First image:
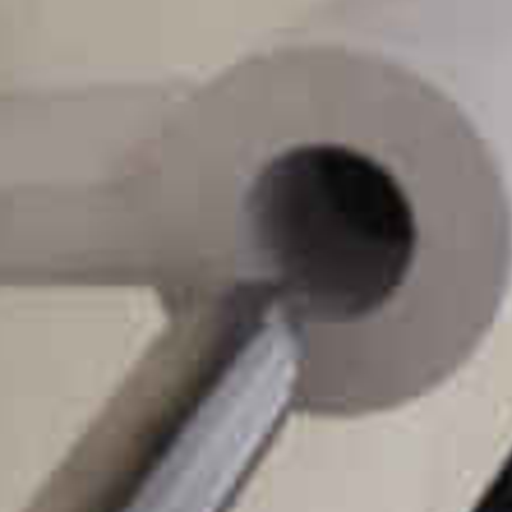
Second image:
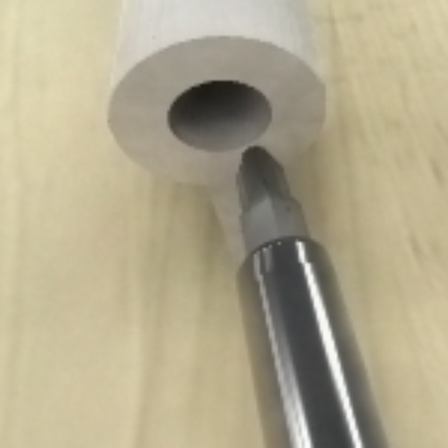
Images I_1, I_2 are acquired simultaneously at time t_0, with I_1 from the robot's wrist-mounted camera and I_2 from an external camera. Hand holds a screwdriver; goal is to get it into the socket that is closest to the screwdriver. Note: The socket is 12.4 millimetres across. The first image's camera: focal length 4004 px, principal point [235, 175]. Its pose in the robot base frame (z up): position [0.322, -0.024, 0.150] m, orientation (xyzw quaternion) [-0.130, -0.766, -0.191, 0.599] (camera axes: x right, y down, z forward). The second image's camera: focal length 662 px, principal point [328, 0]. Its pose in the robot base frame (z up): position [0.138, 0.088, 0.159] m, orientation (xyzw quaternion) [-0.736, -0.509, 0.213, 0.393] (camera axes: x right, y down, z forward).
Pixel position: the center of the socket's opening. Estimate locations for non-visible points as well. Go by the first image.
[325, 233]

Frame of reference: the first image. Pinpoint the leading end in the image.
[280, 295]

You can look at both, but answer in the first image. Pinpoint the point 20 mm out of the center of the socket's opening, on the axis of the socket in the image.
[258, 297]

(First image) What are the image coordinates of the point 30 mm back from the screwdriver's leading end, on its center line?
[160, 463]

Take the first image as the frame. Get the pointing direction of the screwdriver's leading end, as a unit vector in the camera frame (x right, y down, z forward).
[0.25, -0.31, 0.92]

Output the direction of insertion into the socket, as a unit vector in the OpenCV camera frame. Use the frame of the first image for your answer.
[0.23, -0.19, 0.95]

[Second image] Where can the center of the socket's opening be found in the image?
[220, 117]

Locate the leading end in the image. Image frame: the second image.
[253, 151]

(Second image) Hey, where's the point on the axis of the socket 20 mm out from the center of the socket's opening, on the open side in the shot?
[225, 271]

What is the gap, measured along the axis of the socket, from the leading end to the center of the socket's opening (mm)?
4.0 mm

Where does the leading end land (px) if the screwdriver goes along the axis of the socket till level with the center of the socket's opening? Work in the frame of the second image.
[251, 126]

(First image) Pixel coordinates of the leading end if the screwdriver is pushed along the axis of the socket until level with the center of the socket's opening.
[293, 283]

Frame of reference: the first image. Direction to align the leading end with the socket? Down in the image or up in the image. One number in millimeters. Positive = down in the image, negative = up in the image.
-3.6

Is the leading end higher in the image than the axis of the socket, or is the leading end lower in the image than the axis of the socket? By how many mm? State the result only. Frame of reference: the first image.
lower, 3.6 mm

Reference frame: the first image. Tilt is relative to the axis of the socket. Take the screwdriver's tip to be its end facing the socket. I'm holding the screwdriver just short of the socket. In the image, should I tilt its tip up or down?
Down

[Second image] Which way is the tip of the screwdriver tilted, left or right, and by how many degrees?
Left, 7 degrees

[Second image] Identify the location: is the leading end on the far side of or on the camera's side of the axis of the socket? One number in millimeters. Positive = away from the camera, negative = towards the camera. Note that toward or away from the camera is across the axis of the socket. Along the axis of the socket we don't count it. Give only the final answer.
2.0

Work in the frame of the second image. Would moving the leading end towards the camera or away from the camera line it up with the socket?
towards
